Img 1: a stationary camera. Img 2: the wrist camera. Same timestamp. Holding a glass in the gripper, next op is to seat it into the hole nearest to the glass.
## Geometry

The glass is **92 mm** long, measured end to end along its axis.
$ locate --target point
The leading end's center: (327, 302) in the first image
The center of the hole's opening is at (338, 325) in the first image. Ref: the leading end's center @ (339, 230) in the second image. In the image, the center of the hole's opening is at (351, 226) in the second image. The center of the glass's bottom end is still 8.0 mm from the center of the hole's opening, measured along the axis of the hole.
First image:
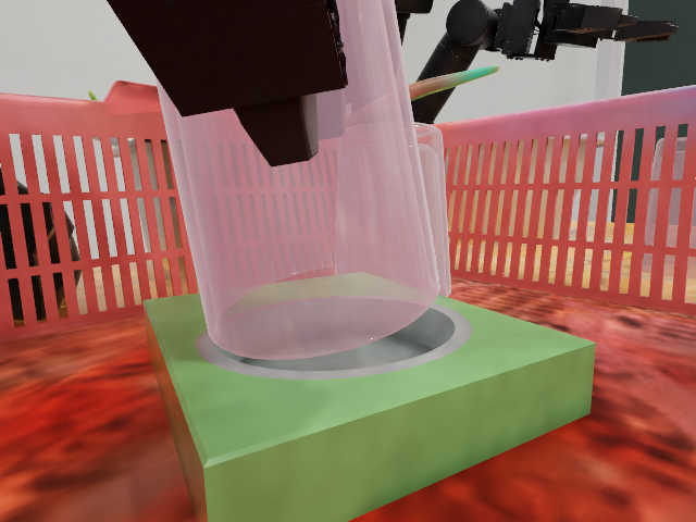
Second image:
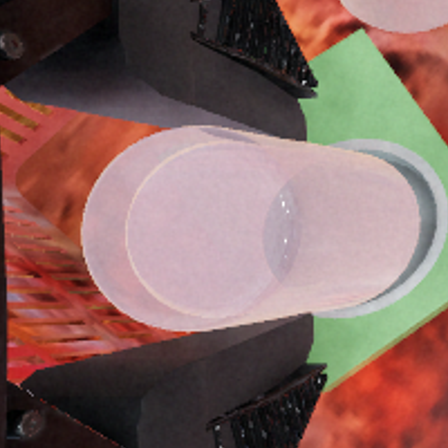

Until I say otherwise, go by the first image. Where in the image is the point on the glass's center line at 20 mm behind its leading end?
(315, 234)
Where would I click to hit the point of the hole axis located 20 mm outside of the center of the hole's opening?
(336, 258)
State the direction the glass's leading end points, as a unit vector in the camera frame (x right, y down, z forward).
[0.15, 0.93, 0.32]
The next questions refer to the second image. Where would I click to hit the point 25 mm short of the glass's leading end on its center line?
(309, 231)
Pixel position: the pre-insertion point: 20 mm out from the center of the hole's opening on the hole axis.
(336, 216)
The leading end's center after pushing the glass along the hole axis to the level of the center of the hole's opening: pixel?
(345, 234)
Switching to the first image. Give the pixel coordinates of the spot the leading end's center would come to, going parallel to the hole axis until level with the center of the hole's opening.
(328, 329)
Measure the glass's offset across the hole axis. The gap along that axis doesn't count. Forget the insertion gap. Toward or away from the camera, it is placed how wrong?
Too much toward the camera
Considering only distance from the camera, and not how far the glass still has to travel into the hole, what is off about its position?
It is too close to the camera
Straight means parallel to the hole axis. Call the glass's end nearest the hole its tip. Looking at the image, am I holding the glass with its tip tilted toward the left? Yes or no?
No
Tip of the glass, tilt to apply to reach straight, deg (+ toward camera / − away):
9°
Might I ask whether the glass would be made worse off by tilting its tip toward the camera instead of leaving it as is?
No
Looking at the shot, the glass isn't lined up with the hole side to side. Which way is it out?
Left
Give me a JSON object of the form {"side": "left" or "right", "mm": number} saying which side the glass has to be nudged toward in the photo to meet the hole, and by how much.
{"side": "right", "mm": 3}
